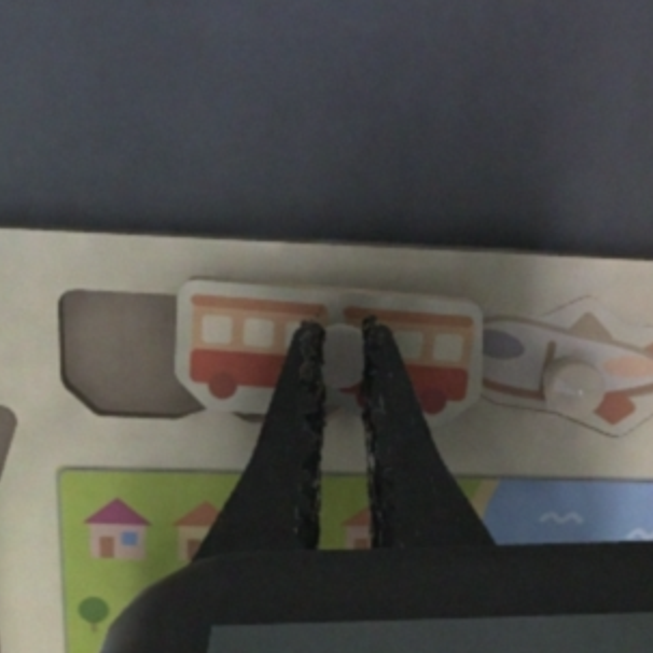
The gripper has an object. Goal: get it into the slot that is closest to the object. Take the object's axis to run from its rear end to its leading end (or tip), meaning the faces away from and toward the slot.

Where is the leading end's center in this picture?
(332, 350)

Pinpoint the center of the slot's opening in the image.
(213, 360)

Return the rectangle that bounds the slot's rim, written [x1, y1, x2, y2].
[59, 288, 363, 425]

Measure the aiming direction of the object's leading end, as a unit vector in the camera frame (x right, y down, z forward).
[-0.05, -0.22, 0.97]

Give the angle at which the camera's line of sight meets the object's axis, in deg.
18

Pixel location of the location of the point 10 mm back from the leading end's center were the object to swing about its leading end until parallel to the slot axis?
(333, 367)

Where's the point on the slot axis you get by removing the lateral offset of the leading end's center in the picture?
(211, 363)

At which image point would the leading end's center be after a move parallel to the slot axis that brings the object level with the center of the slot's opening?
(332, 347)

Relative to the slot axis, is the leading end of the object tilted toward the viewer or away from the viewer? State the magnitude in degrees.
1 degree away

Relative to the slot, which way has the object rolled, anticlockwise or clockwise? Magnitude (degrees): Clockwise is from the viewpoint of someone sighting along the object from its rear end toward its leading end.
1 degree clockwise

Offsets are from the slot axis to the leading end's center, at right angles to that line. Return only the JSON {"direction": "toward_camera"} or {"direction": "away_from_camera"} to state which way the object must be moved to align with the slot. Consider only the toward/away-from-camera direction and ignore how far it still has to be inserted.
{"direction": "away_from_camera"}

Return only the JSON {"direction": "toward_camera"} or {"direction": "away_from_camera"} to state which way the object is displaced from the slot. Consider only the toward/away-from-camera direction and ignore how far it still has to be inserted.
{"direction": "toward_camera"}

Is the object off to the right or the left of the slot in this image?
The right

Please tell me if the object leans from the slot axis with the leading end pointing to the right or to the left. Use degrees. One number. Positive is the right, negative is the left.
0
